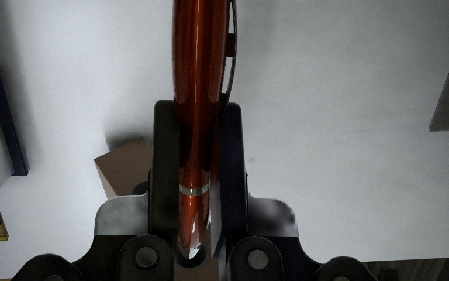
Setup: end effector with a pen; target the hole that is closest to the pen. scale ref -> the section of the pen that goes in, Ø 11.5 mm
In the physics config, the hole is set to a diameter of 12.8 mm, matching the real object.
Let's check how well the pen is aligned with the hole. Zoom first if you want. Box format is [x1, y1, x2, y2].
[100, 141, 240, 281]
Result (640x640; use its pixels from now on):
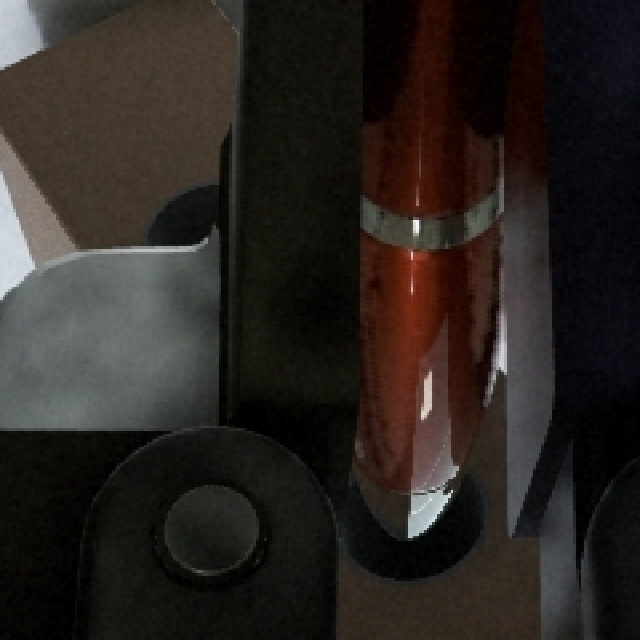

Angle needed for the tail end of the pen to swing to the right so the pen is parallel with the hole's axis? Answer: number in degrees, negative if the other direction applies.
-6

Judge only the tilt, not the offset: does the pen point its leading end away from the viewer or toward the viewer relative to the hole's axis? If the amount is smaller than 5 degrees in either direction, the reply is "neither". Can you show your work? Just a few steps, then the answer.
If it were straight, the pen would be seen about 34° from end-on
It's seen about 25° from end-on
Its tail end leans 34 - 25 = 9° toward the viewer, so its leading end points away from the viewer
So: Away

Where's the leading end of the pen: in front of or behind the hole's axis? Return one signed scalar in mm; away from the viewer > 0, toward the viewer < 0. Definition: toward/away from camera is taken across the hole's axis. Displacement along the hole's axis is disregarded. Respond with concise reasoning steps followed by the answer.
Leading end at (407, 521), hole at (411, 515)
Gap along the axis ≈ 3.1 mm
Pushed straight in, it lands at (411, 541)
Its miss has a component of 25.2 px toward the viewer
Scale that way ≈ 9.9 px/mm
Offset = 25.2 / 9.9 = 2.5 mm
So: -2.5
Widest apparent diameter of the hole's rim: 147 px
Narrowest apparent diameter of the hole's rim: 124 px
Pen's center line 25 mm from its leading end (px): (411, 378)
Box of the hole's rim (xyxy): [338, 454, 484, 580]
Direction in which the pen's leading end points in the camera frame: [-0.07, 0.61, 0.79]
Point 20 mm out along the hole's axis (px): (383, 376)
